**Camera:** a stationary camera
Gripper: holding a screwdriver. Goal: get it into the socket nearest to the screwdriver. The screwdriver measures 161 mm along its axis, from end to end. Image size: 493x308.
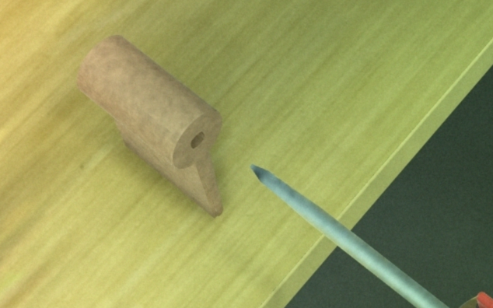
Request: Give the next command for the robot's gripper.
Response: Shift the screwdriver 4.1 mm down in the image and 1.2 mm toward the camera. Then guide it straight in.

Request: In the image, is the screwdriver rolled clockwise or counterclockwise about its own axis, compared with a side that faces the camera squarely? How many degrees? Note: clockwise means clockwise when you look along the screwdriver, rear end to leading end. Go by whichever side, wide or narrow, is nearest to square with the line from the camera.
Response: Hard to tell from this view: somewhere between 14° clockwise and 14° counterclockwise. A closer look or another angle would help.

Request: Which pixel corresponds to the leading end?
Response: (251, 165)

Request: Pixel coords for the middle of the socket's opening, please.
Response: (197, 140)

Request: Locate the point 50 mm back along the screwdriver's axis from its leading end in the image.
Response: (375, 263)

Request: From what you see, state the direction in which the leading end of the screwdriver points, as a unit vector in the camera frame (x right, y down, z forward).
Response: [-0.71, -0.56, 0.42]

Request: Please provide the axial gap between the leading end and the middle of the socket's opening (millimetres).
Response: 18.9 mm

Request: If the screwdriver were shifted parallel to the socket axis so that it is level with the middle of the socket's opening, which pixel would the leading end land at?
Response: (207, 130)

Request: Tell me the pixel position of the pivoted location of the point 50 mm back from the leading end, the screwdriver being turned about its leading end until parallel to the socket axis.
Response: (375, 263)
